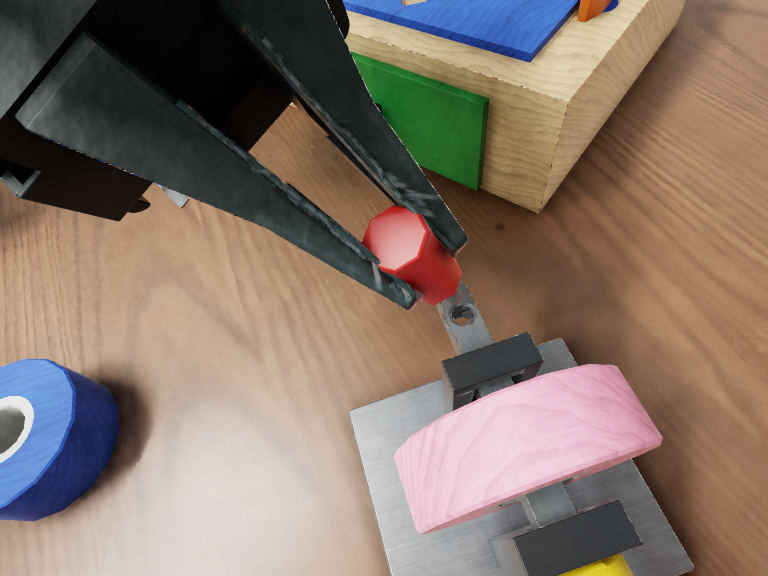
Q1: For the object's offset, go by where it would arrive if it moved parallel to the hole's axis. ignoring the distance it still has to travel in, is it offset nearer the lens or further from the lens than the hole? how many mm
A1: further from the lens, 2.1 mm
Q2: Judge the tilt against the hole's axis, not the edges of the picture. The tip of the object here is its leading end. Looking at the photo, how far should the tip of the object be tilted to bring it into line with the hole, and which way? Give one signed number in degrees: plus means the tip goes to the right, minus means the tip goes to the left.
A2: -14°
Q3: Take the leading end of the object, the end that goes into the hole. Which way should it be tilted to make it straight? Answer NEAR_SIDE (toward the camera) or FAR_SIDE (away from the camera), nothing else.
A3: NEAR_SIDE
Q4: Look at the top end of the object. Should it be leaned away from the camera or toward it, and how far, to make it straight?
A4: Away from the camera, 15 degrees
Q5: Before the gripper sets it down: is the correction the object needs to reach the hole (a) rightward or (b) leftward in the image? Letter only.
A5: a
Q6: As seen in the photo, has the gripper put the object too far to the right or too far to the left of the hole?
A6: It has put it too far to the left.
